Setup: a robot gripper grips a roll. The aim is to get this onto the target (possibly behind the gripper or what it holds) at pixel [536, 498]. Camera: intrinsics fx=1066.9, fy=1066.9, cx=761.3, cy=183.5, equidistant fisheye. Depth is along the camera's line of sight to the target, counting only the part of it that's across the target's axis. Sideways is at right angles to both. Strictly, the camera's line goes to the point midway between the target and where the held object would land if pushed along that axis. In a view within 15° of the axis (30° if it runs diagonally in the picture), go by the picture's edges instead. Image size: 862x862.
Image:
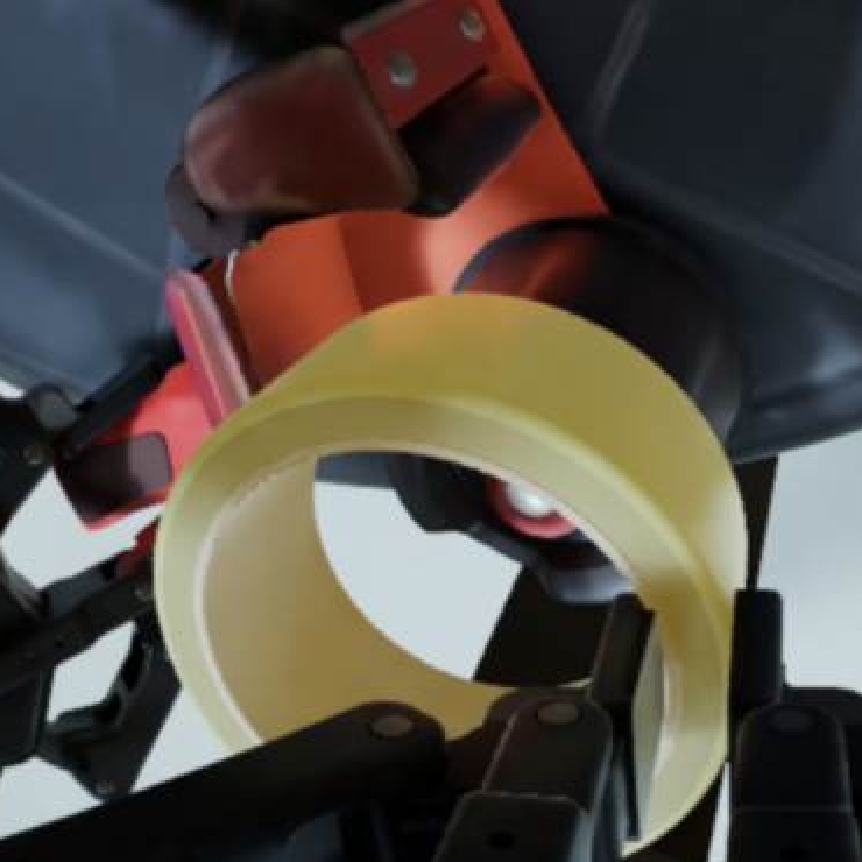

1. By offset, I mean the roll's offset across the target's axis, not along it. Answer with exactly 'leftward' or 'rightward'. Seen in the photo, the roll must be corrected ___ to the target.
rightward

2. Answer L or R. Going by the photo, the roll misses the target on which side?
L

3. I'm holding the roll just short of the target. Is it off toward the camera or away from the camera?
It's off toward the camera.

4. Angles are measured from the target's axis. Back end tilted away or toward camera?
toward

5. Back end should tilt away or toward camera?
away

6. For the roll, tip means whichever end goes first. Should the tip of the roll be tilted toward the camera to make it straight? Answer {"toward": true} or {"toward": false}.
{"toward": true}
